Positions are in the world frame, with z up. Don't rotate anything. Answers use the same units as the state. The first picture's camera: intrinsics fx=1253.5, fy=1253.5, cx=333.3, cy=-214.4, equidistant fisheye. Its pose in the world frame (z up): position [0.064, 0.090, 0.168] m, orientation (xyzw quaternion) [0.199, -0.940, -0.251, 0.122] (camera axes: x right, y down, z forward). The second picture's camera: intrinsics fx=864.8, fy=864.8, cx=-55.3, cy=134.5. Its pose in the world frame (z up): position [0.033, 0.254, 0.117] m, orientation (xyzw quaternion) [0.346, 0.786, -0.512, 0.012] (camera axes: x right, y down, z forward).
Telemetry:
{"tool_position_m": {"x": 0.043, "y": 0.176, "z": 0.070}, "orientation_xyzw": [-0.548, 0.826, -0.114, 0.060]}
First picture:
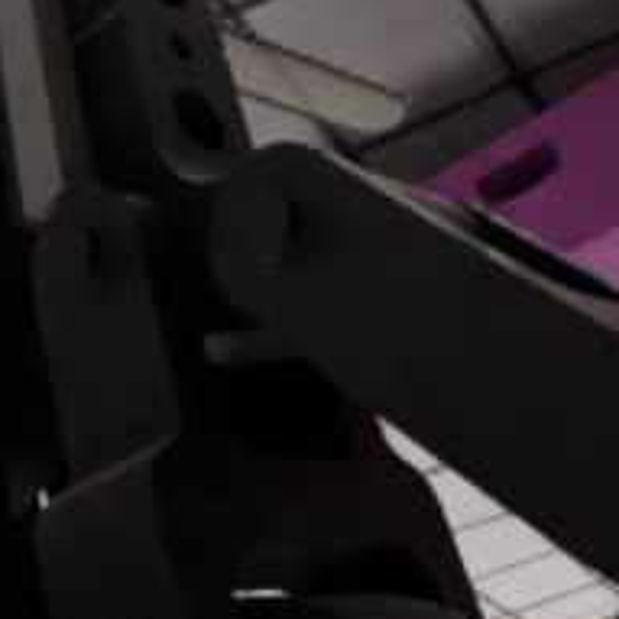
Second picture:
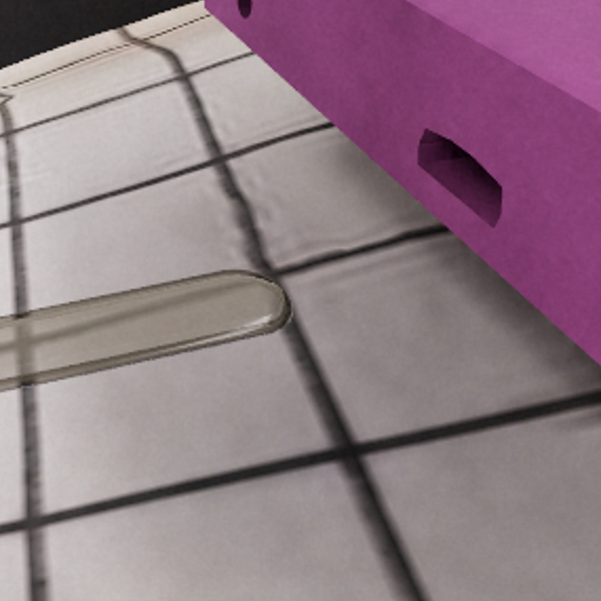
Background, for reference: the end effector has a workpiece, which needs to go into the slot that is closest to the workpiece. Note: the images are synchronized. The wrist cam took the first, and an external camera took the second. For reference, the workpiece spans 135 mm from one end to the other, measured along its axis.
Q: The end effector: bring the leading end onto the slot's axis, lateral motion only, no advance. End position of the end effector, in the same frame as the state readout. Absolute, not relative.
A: {"x": 0.038, "y": 0.171, "z": 0.077}
